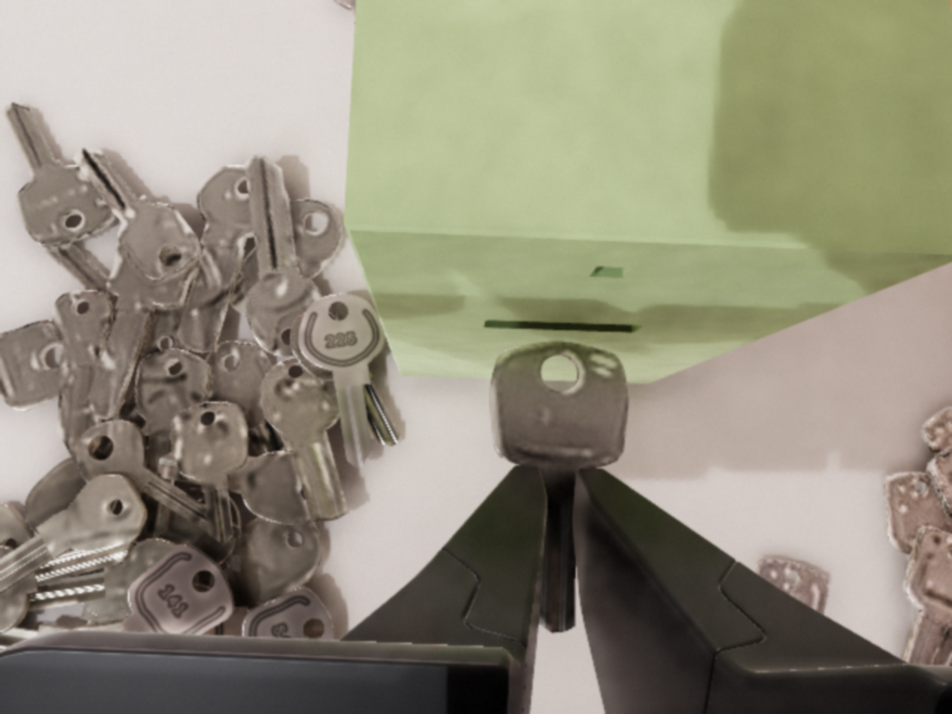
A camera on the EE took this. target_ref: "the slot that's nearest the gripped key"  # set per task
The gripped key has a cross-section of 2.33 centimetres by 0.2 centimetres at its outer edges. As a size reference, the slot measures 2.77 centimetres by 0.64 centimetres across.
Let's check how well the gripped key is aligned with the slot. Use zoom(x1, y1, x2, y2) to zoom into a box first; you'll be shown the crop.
zoom(340, 180, 830, 670)
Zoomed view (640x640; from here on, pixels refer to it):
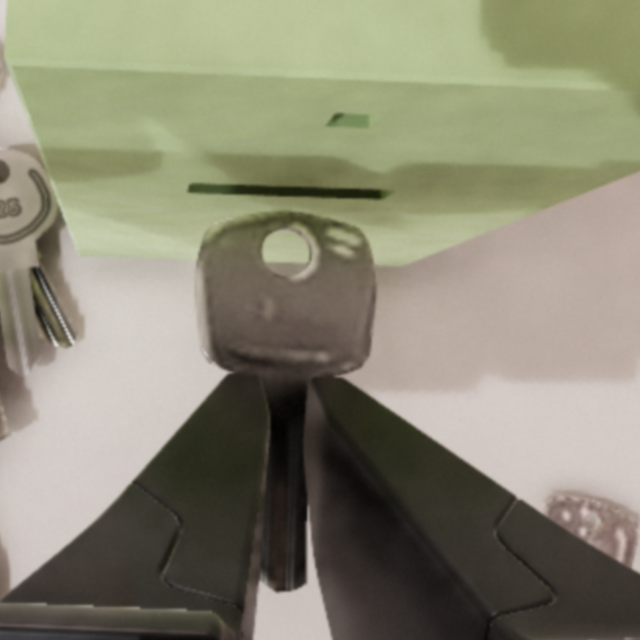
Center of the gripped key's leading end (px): (286, 211)
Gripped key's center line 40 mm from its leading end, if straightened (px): (286, 531)
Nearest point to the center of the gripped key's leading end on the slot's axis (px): (289, 217)
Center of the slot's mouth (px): (289, 191)
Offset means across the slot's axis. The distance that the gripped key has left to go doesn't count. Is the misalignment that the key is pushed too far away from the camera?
No
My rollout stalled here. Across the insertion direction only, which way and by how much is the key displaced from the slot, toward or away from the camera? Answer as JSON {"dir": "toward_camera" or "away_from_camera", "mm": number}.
{"dir": "toward_camera", "mm": 4.4}
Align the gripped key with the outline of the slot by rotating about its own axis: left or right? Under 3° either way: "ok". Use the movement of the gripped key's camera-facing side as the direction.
ok
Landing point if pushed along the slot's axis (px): (287, 184)
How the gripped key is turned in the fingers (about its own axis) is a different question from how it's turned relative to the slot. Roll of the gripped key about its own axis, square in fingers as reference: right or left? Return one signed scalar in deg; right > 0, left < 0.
2
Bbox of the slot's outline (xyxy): [186, 183, 397, 199]
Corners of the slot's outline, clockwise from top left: (189, 183), (397, 190), (383, 199), (186, 193)
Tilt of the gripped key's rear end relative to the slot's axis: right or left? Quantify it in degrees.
Left, 1°
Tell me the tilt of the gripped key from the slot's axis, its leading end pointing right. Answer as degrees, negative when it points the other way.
1
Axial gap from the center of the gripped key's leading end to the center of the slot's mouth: 3.6 mm
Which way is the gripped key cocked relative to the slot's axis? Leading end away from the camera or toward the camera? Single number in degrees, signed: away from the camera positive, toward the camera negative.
2
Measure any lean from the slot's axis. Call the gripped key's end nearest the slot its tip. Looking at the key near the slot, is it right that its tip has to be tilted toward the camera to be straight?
Yes
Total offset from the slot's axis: 4.5 mm
